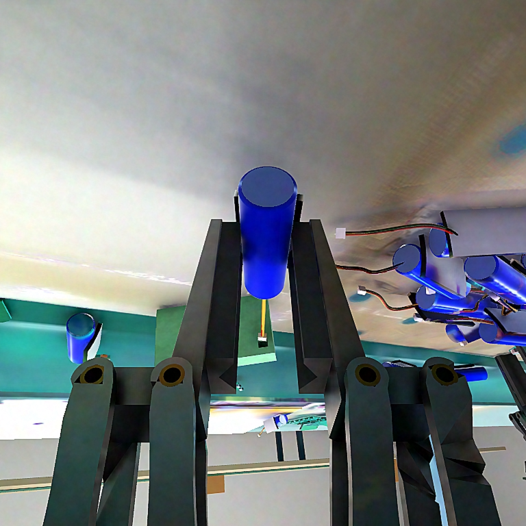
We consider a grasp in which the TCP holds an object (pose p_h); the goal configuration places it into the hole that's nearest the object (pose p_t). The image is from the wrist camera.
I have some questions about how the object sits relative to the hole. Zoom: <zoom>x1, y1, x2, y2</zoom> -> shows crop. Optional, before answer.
<zoom>210, 290, 310, 390</zoom>
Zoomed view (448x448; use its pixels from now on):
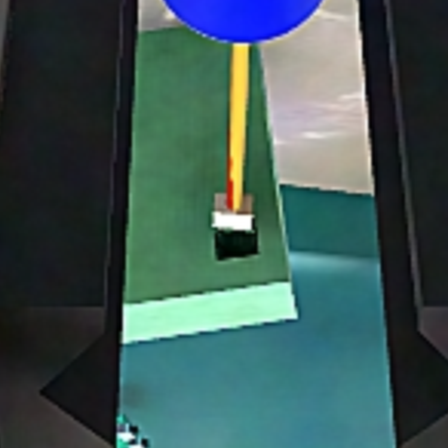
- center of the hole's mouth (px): [236, 242]
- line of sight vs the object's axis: 19°
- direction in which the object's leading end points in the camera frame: [-0.01, 0.51, 0.86]
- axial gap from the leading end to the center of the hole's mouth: 2.4 mm
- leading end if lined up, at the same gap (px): [234, 236]
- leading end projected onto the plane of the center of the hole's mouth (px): [234, 222]
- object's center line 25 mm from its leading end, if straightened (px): [214, 154]
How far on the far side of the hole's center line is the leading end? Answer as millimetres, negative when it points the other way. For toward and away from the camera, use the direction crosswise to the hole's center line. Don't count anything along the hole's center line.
2.9
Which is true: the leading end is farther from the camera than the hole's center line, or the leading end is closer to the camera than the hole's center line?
farther
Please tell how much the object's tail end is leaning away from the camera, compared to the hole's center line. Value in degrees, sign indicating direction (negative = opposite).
-3
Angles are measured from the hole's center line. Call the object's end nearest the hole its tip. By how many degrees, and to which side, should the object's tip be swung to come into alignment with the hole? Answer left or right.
6 degrees, right
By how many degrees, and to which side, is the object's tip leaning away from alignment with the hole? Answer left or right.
6 degrees, left
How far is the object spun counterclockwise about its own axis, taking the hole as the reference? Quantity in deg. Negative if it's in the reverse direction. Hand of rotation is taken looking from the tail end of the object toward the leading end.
-10
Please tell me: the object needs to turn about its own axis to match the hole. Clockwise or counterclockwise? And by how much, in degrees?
10° counterclockwise
